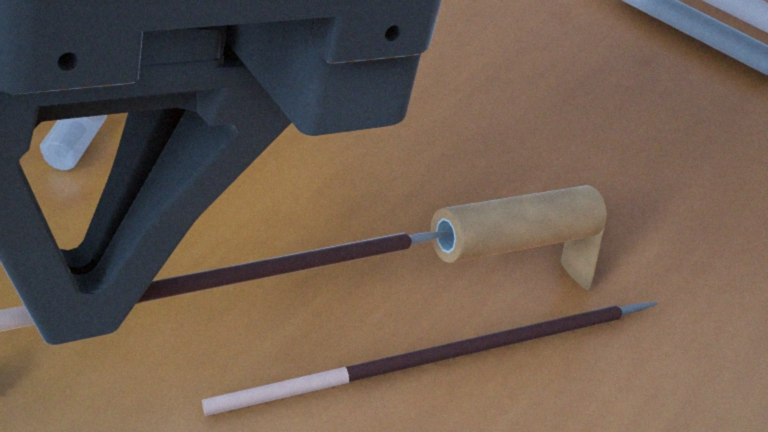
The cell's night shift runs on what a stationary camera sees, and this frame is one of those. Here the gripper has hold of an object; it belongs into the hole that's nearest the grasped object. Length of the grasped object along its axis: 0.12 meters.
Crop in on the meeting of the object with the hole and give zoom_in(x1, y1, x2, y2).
zoom_in(360, 170, 500, 310)
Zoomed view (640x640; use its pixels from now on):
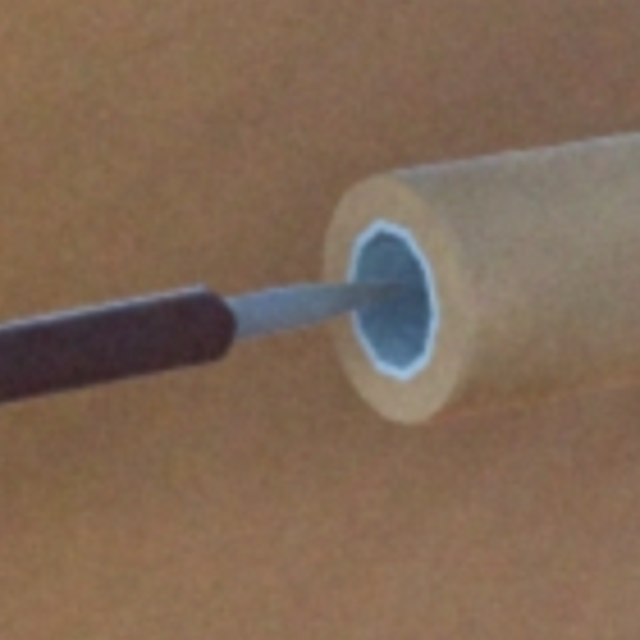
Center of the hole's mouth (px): [392, 300]
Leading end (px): [402, 287]
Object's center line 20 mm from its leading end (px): [73, 351]
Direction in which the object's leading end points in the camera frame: [0.84, -0.15, 0.52]
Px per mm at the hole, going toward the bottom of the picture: 19.4
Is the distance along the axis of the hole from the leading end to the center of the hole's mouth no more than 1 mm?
Yes
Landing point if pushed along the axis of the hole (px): [412, 285]
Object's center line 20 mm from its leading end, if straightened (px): [70, 343]
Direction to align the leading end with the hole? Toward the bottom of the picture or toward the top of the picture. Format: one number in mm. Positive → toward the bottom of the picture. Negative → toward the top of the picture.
0.6
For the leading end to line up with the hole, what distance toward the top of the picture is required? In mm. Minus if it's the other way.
-0.6
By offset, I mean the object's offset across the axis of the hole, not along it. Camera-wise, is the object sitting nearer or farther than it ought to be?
nearer
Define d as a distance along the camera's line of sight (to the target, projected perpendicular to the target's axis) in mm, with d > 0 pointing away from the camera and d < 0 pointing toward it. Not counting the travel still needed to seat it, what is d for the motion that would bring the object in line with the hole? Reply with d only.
2.1
